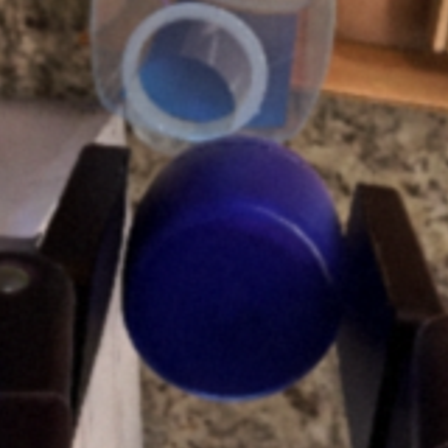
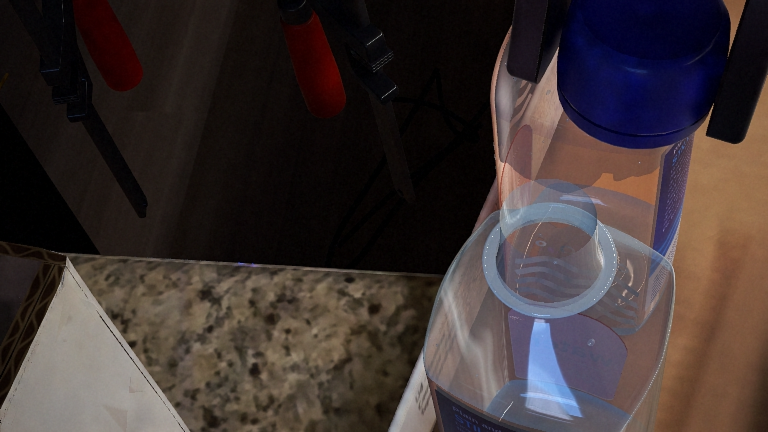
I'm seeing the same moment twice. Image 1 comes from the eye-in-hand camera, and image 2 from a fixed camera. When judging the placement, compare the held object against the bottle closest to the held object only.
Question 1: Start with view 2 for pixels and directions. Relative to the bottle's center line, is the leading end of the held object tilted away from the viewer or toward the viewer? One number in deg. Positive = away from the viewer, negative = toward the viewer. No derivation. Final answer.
-4
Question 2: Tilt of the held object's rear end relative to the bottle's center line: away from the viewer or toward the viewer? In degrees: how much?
Away, 4°
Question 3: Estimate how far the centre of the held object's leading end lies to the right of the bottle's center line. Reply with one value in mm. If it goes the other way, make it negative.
17
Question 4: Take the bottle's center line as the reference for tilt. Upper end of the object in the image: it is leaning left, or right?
right
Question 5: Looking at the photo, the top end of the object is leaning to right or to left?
right
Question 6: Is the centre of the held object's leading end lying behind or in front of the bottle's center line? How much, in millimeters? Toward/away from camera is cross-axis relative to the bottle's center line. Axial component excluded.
0 mm
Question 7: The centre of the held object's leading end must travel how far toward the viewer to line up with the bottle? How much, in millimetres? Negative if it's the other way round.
0
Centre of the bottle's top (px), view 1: (179, 107)
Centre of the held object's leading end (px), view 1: (237, 225)
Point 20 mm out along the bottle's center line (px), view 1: (161, 153)
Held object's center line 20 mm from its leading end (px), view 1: (233, 299)
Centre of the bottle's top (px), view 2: (548, 217)
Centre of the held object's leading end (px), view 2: (633, 93)
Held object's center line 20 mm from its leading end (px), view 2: (648, 18)
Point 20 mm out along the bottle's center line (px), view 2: (547, 167)
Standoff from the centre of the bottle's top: 46 mm
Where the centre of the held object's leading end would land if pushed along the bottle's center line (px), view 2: (622, 221)
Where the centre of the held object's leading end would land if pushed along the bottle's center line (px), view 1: (262, 100)
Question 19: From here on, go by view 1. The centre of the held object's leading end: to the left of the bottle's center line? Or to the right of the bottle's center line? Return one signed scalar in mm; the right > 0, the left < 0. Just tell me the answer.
16
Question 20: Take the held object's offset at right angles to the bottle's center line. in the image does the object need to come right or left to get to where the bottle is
left
